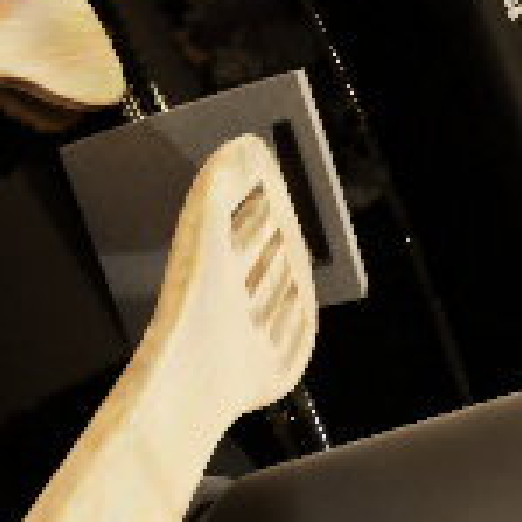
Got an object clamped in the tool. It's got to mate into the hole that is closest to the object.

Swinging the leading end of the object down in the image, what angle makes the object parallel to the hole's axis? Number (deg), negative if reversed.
4
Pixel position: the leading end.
(285, 214)
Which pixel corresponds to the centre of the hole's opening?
(297, 195)
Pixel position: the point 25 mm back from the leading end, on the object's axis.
(273, 239)
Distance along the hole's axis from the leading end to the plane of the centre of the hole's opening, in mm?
Unclear when looking along the axis: roughly 0 to 27 mm. A look from the side would settle it.
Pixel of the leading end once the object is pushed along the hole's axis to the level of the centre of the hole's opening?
(293, 203)
